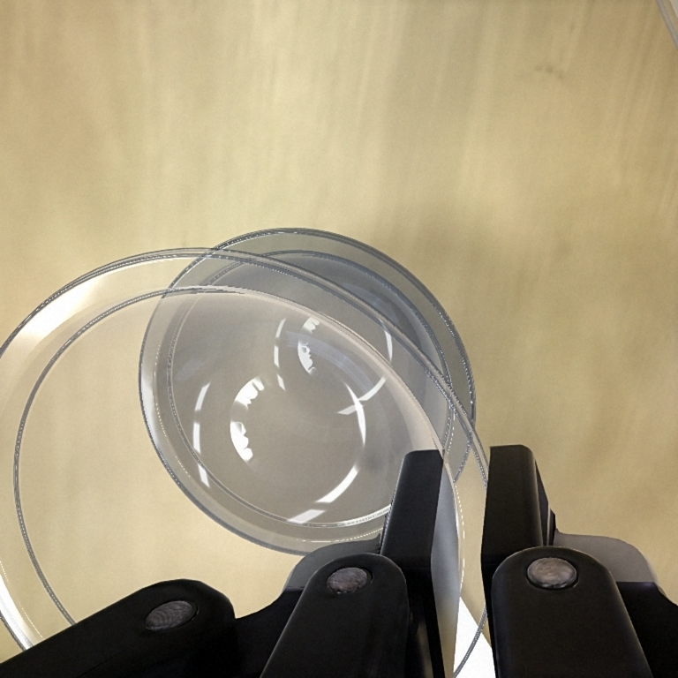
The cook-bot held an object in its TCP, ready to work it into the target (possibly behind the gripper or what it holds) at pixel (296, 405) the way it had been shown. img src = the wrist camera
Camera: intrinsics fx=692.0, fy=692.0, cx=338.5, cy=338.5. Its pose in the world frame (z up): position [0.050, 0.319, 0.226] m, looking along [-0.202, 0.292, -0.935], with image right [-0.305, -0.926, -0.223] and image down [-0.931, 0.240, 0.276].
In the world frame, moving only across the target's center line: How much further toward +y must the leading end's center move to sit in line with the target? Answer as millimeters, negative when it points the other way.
5
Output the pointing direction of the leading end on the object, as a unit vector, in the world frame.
[-0.05, 0.06, -1.00]
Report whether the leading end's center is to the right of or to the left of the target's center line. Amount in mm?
Right, 4 mm
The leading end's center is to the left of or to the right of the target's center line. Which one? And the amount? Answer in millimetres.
Right, 4 mm
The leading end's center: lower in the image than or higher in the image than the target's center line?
Higher
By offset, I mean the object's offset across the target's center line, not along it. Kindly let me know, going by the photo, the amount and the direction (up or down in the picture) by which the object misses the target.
Up, 3 mm
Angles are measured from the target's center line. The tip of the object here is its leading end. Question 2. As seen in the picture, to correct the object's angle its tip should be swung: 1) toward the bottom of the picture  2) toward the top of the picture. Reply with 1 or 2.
2
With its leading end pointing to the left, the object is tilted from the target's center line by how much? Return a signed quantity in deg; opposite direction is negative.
2
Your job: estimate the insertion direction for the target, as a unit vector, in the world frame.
[0.00, 0.00, -1.00]
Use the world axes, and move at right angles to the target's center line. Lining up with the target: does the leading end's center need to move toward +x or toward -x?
-x
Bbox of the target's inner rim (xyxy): [155, 252, 451, 539]
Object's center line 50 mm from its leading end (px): (216,523)
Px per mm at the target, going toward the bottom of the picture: 3.4
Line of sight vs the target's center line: 27°
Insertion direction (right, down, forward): [0.22, -0.28, 0.93]
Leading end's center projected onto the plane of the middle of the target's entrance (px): (311,397)
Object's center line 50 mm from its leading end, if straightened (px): (208,539)
